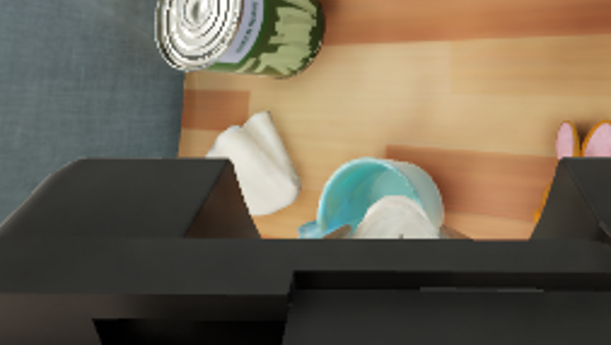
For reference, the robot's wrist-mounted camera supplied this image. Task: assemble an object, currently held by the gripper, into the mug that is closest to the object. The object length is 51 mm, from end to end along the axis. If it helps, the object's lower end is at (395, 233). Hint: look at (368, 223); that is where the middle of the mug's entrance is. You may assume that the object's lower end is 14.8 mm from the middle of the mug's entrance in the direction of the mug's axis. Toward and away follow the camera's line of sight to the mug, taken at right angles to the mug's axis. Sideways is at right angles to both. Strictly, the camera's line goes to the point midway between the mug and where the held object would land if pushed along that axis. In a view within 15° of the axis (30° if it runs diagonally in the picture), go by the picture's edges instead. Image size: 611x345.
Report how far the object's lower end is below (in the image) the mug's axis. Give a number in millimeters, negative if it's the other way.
8.6
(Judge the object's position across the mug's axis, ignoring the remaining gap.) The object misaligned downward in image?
Yes
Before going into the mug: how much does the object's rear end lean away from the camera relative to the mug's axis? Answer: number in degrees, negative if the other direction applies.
-26.0
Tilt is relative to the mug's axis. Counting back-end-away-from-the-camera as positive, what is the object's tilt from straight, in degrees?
-26.0 degrees
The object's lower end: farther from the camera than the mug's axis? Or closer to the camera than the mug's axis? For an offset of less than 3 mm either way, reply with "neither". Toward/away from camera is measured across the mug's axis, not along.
Closer
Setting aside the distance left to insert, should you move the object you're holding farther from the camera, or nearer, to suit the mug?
Farther
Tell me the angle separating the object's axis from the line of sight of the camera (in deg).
8.0°
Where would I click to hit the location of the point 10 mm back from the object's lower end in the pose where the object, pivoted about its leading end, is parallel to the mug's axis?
(385, 239)
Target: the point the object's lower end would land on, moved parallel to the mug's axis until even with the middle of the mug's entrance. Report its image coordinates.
(410, 225)
